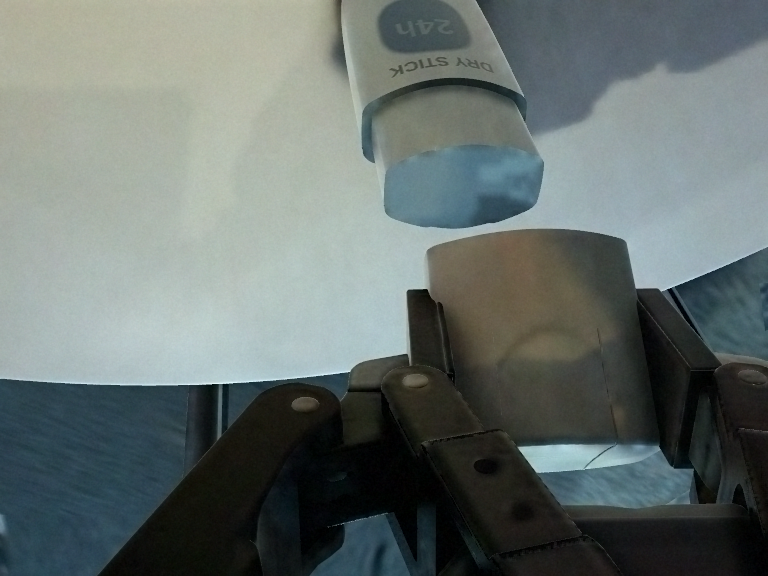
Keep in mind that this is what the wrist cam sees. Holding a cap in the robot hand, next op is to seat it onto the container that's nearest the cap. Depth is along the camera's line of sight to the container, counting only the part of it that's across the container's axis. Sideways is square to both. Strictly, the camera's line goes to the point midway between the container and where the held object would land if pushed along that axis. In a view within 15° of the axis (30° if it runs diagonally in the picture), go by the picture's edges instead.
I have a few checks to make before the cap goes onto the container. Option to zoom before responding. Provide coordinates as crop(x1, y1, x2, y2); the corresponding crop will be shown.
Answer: crop(260, 90, 690, 520)
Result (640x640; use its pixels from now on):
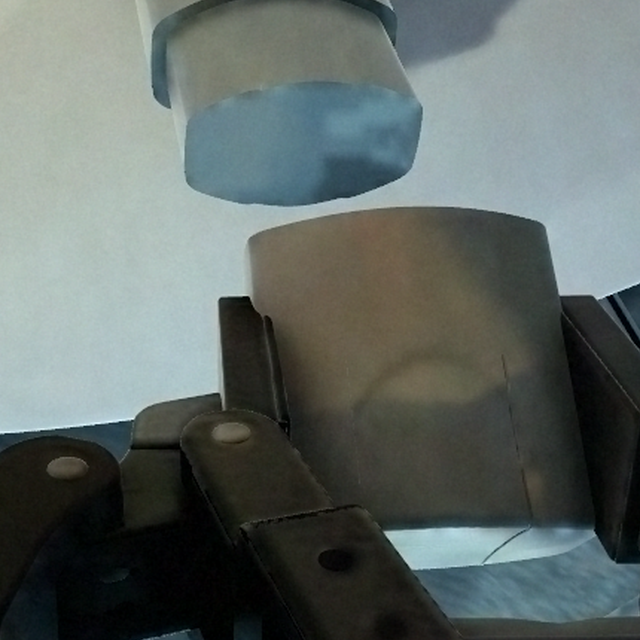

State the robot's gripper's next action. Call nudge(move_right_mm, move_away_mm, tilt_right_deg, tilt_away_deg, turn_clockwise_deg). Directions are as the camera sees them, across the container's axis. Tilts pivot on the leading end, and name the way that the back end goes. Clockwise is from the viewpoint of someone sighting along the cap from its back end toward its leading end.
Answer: nudge(-7.2, -6.2, 12, -19, 0)

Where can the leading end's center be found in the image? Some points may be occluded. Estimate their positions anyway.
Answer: [389, 252]

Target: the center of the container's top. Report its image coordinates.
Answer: [303, 146]

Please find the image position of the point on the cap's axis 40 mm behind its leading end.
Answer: [420, 511]

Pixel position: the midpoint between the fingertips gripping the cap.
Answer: [399, 351]

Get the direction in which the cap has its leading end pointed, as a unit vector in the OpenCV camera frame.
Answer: [-0.03, -0.91, 0.41]

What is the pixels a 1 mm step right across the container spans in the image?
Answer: 6.1

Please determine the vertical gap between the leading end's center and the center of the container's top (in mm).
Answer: 23.7 mm

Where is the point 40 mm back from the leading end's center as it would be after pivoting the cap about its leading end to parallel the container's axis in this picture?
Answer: [467, 460]

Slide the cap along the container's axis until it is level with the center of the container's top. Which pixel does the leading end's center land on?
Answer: [354, 158]

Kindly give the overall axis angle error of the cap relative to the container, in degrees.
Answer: 22°
